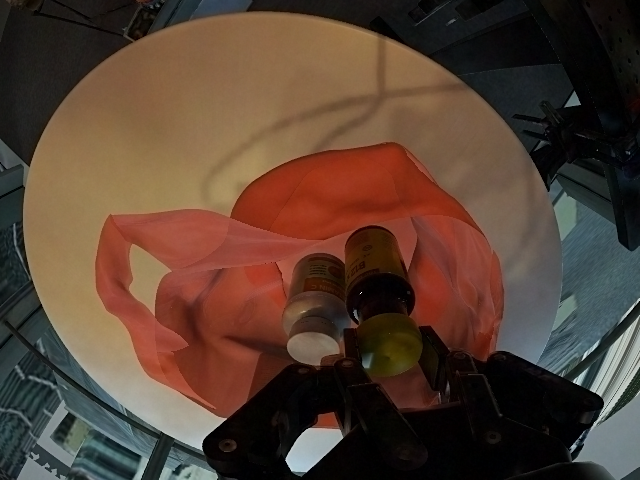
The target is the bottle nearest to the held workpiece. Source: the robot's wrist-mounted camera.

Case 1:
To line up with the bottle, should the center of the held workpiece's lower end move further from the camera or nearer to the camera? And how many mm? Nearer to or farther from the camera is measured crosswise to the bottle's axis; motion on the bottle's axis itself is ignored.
Further, 7.2 mm
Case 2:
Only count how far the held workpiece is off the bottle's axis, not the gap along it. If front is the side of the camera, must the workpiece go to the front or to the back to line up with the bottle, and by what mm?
To the back, 7.2 mm.
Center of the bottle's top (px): (385, 330)
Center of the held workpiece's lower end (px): (385, 338)
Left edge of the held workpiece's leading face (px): (351, 344)
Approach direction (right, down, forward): [0.06, -0.47, 0.88]
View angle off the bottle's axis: 47°
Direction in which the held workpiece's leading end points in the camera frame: [0.01, -0.45, 0.89]
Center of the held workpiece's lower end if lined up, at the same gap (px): (387, 346)
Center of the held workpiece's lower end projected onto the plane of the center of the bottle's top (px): (383, 323)
